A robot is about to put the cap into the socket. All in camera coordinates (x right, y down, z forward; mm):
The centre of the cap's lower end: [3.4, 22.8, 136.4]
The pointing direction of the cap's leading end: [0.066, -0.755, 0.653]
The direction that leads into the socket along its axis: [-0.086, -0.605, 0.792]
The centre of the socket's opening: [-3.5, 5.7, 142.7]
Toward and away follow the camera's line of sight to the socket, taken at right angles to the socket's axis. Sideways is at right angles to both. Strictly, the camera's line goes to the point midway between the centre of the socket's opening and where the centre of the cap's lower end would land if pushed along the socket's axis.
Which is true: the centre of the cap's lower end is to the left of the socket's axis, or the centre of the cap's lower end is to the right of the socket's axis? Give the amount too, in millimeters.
Right, 5 mm
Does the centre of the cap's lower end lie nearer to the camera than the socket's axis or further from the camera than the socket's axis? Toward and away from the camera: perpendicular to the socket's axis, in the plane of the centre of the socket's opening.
Further
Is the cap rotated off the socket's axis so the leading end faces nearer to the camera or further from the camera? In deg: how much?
Nearer, 11 degrees
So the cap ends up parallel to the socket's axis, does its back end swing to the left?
No
